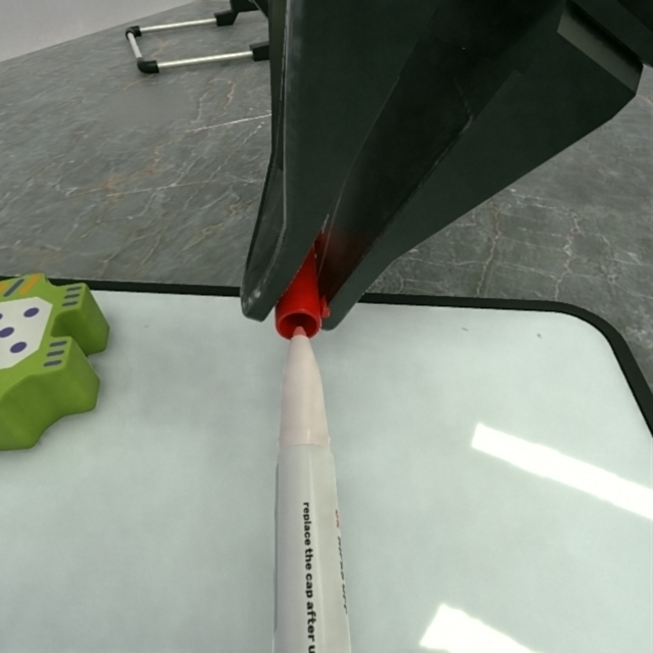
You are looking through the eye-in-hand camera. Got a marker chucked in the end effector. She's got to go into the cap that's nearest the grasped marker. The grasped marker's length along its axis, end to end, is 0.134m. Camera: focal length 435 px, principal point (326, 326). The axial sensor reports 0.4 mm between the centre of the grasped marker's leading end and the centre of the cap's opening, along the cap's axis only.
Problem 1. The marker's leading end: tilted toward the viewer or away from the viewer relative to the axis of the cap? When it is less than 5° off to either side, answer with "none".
none
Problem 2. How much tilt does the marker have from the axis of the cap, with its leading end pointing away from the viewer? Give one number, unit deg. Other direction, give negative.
3
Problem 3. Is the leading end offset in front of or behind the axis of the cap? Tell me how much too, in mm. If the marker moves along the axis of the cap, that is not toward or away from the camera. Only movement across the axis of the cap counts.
behind, 0.2 mm
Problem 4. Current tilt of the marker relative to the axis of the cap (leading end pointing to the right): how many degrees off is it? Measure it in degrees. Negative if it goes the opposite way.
1
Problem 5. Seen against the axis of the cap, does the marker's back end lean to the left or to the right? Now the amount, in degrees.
left, 1°
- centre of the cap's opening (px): (298, 326)
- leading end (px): (299, 328)
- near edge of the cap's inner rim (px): (297, 312)
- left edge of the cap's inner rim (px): (278, 327)
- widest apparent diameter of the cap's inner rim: 39 px
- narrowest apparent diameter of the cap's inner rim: 26 px
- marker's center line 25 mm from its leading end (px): (303, 421)
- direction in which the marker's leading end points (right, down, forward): [-0.07, -0.69, 0.72]
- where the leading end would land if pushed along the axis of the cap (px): (299, 326)
